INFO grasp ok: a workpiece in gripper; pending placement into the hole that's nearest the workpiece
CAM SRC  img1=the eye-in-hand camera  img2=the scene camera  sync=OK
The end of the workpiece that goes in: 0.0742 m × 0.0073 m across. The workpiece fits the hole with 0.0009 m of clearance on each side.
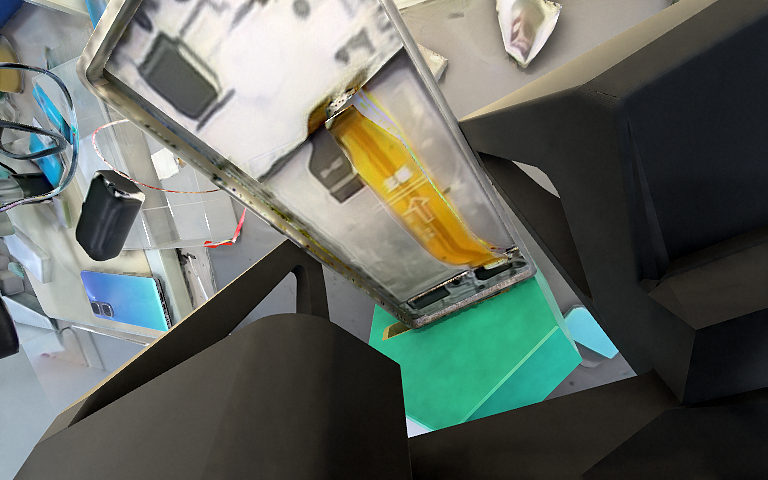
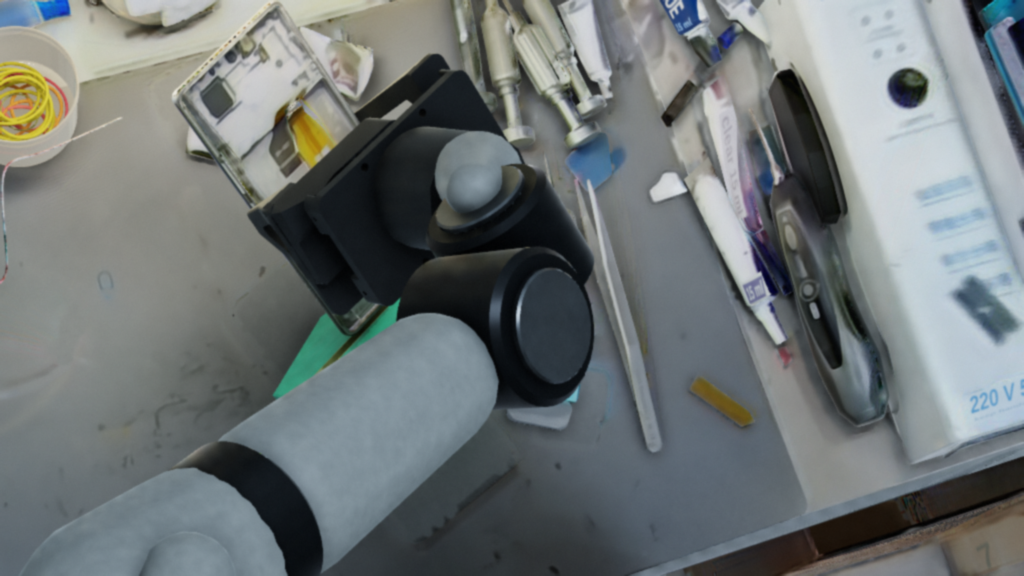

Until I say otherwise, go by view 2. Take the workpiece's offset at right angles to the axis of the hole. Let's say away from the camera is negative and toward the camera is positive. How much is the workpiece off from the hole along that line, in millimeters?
-1.7 mm
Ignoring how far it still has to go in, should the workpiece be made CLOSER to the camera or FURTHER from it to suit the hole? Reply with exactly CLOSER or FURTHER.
CLOSER
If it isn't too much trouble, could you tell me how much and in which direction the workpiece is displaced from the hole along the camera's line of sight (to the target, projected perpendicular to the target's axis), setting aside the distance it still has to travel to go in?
1.7 mm away from the camera
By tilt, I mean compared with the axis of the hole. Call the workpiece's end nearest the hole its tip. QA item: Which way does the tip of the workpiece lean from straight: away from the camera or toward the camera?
The tip leans 8° away from the camera.
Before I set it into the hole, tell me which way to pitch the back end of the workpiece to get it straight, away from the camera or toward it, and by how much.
Away from the camera by 8°
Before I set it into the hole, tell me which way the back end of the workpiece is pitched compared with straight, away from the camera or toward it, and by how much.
Toward the camera by 8°
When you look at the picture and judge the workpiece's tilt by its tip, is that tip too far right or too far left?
The tip is too far left.
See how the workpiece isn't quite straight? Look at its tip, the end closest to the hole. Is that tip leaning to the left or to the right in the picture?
Left
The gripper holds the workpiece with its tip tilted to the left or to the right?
The tip is tilted to the left.
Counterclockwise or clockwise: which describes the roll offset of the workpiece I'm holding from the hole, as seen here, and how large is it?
Counterclockwise, 5°.
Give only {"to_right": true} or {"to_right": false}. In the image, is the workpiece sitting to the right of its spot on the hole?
{"to_right": true}
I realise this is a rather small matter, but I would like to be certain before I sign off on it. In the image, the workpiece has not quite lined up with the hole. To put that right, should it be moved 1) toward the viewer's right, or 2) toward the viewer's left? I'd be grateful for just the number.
2
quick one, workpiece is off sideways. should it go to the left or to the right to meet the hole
to the left
